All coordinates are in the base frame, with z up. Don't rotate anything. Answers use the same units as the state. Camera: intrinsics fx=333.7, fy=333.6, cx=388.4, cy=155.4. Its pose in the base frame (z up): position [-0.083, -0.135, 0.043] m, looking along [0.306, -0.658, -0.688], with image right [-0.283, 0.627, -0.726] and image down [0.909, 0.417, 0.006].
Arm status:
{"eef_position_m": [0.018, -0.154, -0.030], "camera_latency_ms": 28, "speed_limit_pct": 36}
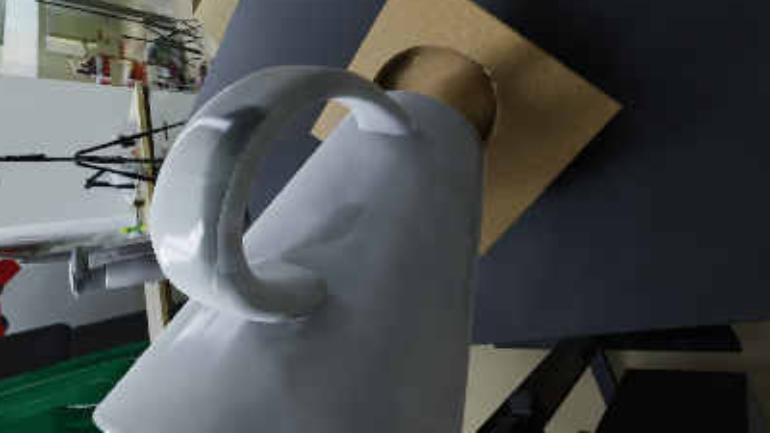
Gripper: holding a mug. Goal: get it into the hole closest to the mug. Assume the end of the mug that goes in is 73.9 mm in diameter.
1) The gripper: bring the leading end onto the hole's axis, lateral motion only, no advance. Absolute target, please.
[0.002, -0.153, -0.031]
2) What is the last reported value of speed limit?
36%
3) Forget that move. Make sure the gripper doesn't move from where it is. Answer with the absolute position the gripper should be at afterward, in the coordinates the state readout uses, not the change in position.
[0.018, -0.154, -0.030]
